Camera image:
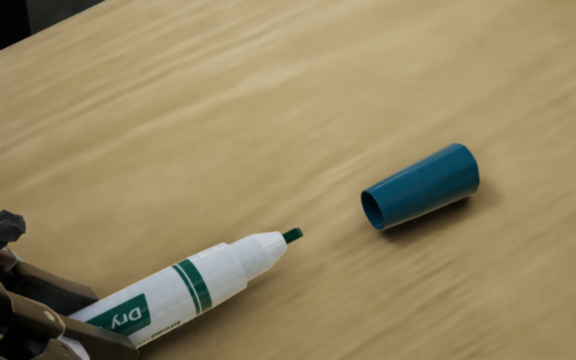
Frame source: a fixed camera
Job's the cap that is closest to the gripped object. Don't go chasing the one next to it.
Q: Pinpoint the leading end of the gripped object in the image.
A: (302, 230)
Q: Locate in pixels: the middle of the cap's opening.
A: (372, 210)
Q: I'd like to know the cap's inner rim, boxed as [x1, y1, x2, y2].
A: [361, 191, 383, 229]
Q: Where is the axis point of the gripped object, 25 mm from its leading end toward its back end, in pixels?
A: (232, 266)
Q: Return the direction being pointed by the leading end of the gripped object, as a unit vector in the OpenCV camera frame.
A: [0.85, -0.43, 0.29]
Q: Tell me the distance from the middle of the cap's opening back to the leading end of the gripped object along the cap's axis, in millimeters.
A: 25
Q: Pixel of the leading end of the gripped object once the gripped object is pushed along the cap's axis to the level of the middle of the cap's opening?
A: (370, 199)
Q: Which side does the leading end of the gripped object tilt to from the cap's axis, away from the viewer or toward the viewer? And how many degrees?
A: 3° toward
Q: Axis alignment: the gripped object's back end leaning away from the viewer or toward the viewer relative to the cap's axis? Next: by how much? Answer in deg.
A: 3° away
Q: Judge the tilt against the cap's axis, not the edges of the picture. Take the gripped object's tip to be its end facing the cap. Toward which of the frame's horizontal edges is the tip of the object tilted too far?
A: Toward the top edge
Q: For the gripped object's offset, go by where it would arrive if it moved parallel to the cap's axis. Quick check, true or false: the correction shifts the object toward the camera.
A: False
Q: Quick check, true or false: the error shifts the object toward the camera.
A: True
